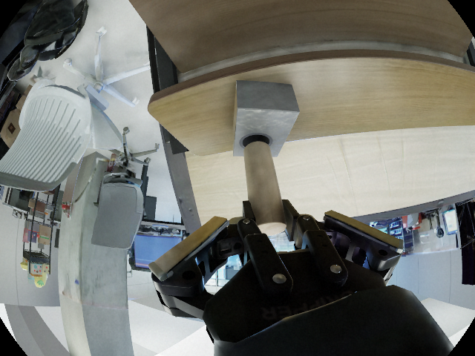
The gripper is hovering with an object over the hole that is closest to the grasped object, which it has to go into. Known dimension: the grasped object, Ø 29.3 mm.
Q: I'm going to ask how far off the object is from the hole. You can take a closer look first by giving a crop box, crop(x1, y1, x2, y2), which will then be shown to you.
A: crop(190, 110, 340, 260)
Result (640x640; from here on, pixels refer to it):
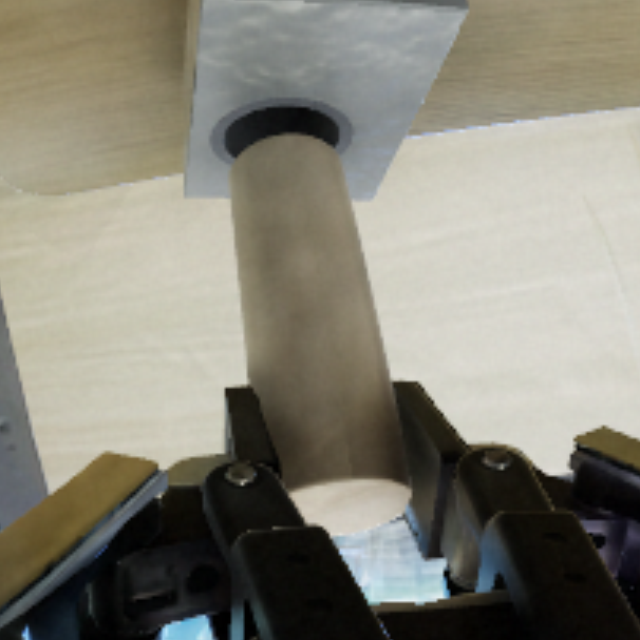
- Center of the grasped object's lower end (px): (285, 175)
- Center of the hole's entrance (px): (281, 138)
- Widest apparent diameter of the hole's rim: 117 px
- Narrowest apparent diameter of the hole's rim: 62 px
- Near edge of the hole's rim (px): (278, 106)
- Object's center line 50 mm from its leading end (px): (312, 338)
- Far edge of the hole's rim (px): (284, 168)
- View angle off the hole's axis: 58 degrees
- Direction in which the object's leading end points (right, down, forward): [-0.05, -0.79, 0.61]
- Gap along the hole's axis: 13 mm
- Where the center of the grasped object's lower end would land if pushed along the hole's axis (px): (282, 133)
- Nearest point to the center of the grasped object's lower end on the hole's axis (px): (285, 180)
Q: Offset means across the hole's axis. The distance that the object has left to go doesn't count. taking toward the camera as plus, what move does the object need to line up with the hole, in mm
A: -3 mm
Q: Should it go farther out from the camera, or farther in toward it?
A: Farther out from the camera, 3 mm.
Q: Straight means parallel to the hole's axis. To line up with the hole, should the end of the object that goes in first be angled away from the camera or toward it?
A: toward
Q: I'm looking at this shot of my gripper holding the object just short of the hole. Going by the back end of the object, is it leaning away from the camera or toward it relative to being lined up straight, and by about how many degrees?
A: Toward the camera, 16°
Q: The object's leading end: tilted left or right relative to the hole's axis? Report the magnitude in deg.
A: Left, 4 degrees
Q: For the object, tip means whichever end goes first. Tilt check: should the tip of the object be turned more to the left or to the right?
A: right
